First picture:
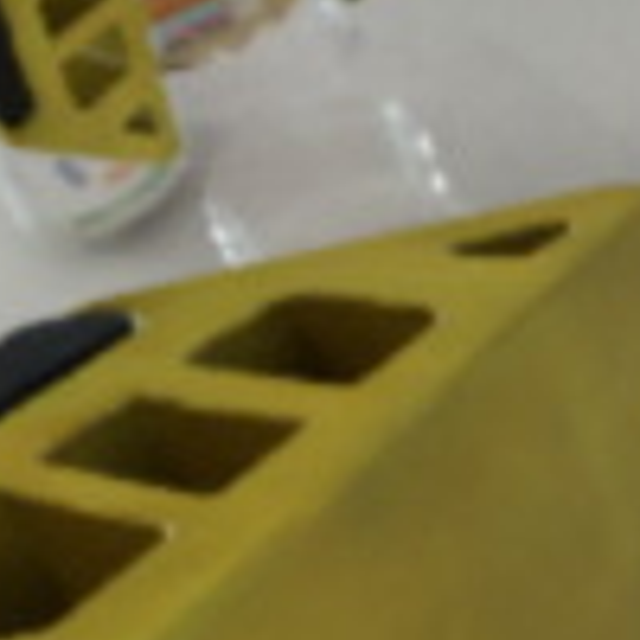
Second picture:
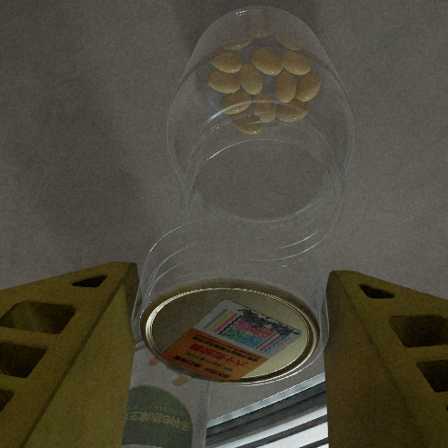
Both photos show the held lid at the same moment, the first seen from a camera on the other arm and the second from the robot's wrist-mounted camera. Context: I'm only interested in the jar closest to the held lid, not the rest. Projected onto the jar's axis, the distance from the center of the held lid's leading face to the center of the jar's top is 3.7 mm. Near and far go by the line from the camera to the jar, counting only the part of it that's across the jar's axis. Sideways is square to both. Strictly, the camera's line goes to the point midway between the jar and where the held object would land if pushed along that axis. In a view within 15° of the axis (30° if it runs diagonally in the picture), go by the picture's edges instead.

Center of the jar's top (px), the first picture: [308, 158]
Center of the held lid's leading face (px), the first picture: [248, 89]
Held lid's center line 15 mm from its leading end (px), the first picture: [207, 2]
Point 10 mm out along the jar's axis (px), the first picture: [283, 101]
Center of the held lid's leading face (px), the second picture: [233, 284]
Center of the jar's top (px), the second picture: [262, 207]
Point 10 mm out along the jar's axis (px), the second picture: [263, 237]
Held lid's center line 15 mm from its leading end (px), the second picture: [228, 340]
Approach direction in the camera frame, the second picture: [0.08, -0.45, 0.89]
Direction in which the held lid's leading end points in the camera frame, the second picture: [0.08, -0.53, 0.84]
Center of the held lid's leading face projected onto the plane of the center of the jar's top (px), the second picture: [233, 272]
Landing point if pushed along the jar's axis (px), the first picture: [256, 109]
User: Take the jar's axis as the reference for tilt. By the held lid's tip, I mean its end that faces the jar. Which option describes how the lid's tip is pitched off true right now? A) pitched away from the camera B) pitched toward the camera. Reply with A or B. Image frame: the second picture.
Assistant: B
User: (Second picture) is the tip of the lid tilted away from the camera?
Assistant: no
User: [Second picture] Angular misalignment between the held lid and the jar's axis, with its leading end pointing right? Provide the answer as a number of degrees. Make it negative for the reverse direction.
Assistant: 0
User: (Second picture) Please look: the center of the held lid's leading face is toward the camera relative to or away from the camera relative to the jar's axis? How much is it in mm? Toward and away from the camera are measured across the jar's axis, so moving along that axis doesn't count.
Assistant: Away, 17.6 mm
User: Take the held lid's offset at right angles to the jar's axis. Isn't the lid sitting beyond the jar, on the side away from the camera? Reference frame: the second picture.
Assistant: Yes
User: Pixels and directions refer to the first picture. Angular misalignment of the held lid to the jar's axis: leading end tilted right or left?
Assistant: Right
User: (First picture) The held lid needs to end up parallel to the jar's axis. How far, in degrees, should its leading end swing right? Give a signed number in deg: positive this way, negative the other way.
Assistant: -2
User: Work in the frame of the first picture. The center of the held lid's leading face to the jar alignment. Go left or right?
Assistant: Right
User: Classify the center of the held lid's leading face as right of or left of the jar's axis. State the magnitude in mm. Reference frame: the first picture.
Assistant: Left, 4.2 mm
